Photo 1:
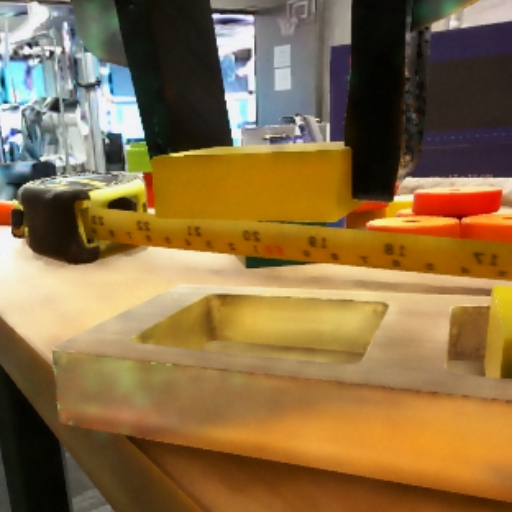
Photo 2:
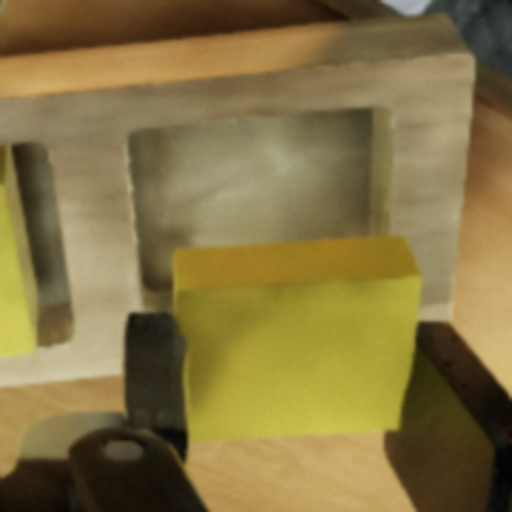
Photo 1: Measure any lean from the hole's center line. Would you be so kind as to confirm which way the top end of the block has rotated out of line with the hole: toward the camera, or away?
Toward
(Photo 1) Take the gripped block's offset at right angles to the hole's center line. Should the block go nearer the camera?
Yes
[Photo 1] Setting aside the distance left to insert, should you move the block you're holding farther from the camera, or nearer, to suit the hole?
Nearer
